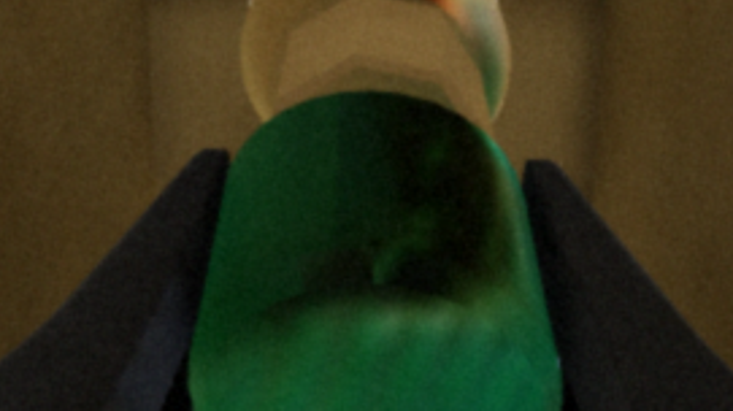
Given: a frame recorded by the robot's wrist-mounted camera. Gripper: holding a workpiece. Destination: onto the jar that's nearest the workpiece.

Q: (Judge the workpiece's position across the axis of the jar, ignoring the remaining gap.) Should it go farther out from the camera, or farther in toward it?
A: Farther in toward the camera, 1.7 mm.

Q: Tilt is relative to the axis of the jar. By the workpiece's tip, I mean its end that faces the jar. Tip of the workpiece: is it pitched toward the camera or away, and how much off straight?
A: Toward, 8°

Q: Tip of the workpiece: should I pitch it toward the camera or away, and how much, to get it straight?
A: Away, 8°

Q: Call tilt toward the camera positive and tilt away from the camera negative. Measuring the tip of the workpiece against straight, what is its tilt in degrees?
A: +8°
